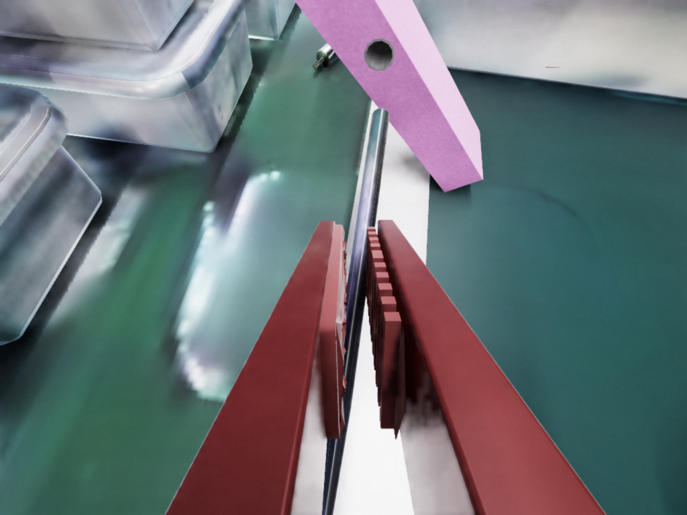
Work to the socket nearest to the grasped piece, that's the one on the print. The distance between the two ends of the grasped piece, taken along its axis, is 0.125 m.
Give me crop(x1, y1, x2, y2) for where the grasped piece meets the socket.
crop(280, 20, 510, 250)
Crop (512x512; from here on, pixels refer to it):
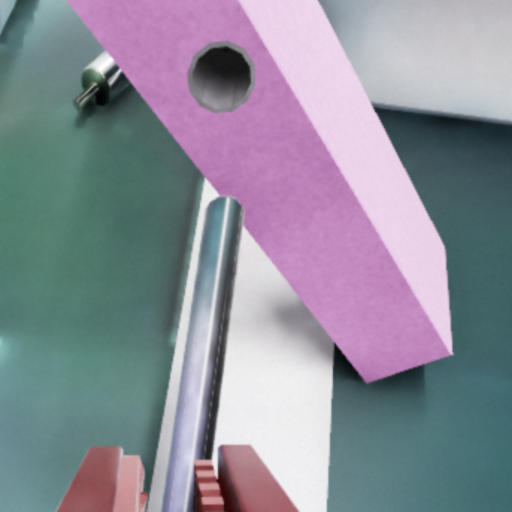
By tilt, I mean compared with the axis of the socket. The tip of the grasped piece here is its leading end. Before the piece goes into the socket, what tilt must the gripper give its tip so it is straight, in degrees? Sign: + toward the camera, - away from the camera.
-12°
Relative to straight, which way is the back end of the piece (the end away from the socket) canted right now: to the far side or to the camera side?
Far side
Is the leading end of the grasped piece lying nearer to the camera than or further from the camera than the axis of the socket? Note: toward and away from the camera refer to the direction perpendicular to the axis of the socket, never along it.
Further
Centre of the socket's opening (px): [221, 78]
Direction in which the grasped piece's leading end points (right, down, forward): [0.15, -0.96, 0.22]
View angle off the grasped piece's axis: 50°
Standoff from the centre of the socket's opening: 23 mm
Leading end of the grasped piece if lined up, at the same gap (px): [206, 180]
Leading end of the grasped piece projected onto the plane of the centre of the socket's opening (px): [238, 104]
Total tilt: 12°
